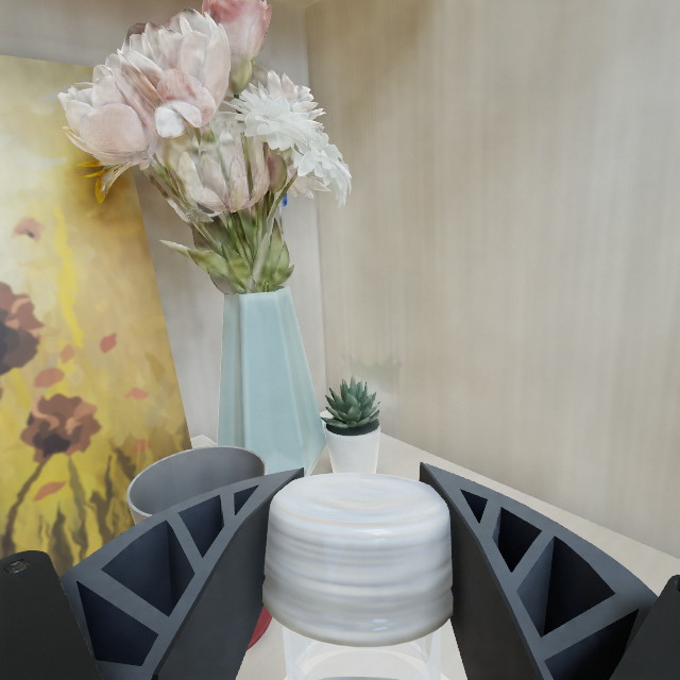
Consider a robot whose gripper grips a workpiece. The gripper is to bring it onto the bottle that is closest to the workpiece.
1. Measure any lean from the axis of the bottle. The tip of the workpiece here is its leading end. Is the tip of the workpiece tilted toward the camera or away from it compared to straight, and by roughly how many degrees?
Toward the camera, 16°

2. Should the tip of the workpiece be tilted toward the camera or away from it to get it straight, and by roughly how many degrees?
Away from the camera, 16°

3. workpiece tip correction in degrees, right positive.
4

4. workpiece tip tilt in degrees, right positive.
-4

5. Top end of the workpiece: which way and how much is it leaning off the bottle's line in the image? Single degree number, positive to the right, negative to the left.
4°

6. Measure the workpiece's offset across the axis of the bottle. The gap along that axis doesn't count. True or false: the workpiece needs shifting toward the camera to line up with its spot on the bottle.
False

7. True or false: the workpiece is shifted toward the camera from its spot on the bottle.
True

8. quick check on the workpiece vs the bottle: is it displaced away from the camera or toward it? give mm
toward the camera, 2 mm
